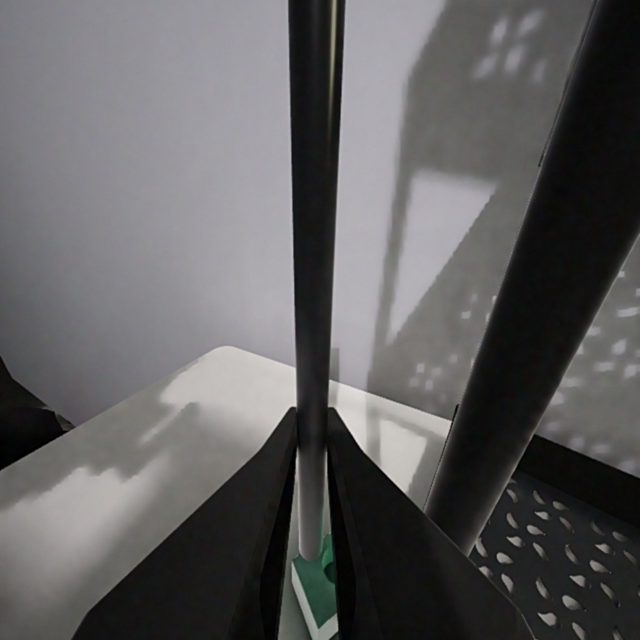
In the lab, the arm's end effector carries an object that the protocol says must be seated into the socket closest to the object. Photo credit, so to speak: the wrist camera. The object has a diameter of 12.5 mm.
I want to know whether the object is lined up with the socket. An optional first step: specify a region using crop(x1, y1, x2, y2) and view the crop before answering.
crop(260, 470, 390, 600)
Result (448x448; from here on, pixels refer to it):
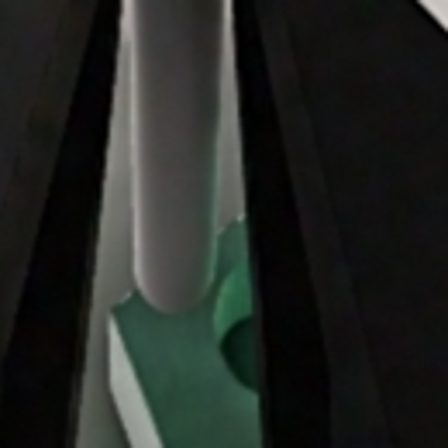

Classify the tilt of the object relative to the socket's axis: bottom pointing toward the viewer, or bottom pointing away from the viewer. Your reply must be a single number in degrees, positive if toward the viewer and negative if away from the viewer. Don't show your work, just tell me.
1

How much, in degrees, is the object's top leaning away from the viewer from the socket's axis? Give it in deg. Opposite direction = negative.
1

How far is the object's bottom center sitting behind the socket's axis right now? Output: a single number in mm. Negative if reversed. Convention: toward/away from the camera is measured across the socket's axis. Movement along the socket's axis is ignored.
-3

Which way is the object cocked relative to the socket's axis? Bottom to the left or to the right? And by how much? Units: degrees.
Right, 1°

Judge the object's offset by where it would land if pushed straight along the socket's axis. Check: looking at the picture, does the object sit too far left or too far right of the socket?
Too far left

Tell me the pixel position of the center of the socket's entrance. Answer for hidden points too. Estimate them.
(269,322)

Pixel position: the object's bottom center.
(175,264)

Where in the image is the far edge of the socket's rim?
(271,255)

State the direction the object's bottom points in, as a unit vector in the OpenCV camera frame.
[-0.02, 0.92, 0.39]

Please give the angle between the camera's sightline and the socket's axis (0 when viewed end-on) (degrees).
22°

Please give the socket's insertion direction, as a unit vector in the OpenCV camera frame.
[-0.03, 0.91, 0.41]

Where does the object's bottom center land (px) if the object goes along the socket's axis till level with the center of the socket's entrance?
(173,328)

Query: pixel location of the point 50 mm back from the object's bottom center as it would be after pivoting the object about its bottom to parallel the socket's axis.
(180,65)
